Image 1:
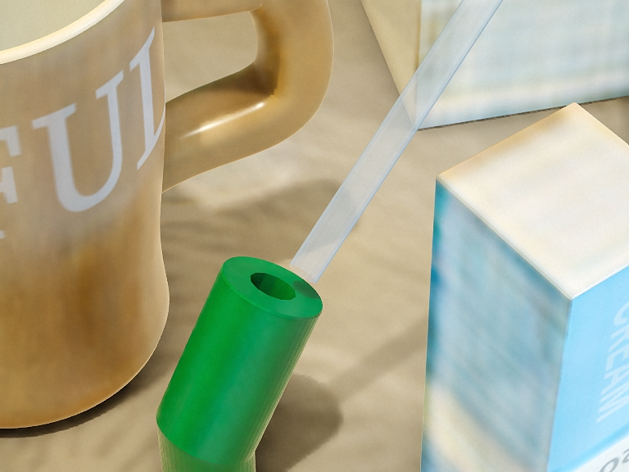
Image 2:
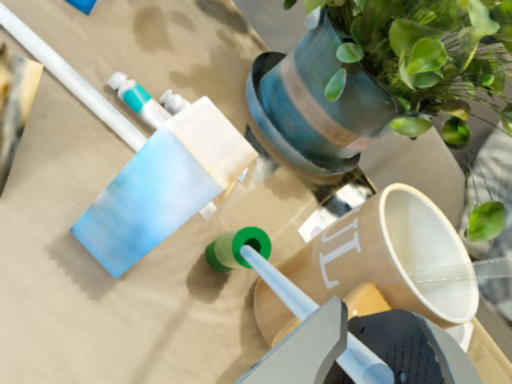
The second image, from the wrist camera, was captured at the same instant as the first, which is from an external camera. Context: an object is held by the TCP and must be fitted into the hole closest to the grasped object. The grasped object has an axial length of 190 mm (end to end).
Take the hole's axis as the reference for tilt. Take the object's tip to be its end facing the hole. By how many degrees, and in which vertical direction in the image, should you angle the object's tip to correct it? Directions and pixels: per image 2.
9° down
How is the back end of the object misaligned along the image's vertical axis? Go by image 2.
Tilted down
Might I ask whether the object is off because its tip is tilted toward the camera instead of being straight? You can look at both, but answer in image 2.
No
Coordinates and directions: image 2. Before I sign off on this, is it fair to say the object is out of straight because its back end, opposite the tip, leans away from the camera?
No
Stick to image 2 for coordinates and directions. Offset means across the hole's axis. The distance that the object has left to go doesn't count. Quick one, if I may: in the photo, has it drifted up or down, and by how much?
Down, 2.2 mm
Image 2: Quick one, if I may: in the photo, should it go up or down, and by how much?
Up, 2.2 mm
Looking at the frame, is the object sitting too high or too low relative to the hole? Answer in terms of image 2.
Too low
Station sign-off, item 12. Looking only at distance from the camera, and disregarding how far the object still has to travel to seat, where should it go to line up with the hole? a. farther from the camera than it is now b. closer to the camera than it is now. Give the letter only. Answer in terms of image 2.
a
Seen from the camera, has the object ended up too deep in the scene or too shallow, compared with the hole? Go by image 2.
Too shallow
